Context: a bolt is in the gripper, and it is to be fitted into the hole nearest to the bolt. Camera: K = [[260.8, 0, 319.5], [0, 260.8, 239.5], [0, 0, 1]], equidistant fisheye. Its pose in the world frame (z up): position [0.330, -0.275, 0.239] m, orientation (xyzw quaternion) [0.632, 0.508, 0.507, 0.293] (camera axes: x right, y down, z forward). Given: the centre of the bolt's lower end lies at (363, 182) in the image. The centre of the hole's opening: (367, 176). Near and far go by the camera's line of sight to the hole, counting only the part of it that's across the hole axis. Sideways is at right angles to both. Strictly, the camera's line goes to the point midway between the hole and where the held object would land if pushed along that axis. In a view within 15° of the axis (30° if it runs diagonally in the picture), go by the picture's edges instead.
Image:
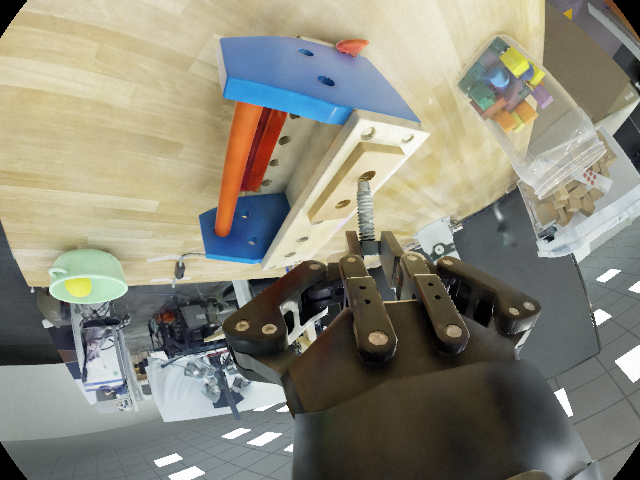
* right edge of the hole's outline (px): (375, 172)
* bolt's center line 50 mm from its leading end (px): (368, 254)
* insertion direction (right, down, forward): [-0.34, -0.89, 0.31]
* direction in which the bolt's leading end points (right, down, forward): [-0.04, -0.99, 0.10]
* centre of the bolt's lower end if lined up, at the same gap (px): (369, 180)
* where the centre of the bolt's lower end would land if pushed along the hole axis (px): (361, 178)

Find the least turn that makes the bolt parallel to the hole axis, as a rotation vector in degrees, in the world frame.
[-17, -14, 0]

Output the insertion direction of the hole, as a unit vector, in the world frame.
[0.00, 0.00, -1.00]

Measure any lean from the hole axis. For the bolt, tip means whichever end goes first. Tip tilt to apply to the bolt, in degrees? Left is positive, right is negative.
+21°

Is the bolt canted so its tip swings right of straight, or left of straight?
Right

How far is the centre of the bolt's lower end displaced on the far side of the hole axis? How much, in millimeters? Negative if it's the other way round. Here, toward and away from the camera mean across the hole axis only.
-2.4

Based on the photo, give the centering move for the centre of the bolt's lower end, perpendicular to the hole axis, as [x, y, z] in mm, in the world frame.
[0.4, 5.1, 0.0]

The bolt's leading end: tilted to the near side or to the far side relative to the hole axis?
near side

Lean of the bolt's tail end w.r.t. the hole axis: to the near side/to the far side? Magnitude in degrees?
far side, 6 deg
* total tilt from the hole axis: 22 deg
